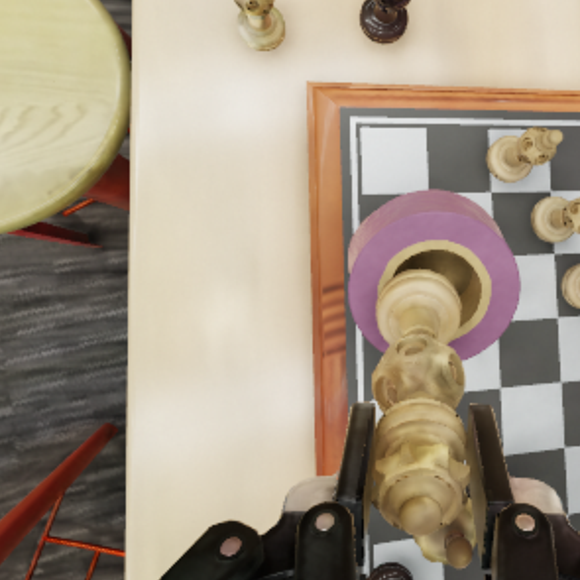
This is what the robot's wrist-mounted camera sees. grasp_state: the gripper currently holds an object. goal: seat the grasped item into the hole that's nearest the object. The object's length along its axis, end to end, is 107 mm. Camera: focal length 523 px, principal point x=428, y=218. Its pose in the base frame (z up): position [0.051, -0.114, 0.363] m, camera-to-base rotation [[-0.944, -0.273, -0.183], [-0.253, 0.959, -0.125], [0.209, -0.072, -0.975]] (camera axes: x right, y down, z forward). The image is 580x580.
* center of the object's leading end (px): x=418, y=307
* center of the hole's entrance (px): x=435, y=293
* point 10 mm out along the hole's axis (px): x=437, y=305
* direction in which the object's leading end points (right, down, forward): [-0.05, -0.32, 0.95]
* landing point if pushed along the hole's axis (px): x=418, y=304
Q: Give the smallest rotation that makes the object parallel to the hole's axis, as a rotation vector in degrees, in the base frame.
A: [-1, -1, 1]
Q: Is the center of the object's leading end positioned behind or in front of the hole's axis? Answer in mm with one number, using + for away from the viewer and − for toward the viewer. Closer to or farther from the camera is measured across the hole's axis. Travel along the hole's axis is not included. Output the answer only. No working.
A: 4.2
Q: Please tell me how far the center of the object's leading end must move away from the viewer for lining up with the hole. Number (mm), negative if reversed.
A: -4.2
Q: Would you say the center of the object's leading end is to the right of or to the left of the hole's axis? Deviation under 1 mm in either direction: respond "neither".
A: left
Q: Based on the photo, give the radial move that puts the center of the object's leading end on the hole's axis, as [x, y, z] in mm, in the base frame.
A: [-5.4, -6.4, 3.1]
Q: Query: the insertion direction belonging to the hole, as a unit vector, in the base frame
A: [-0.02, -0.42, -0.91]
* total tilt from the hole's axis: 2°
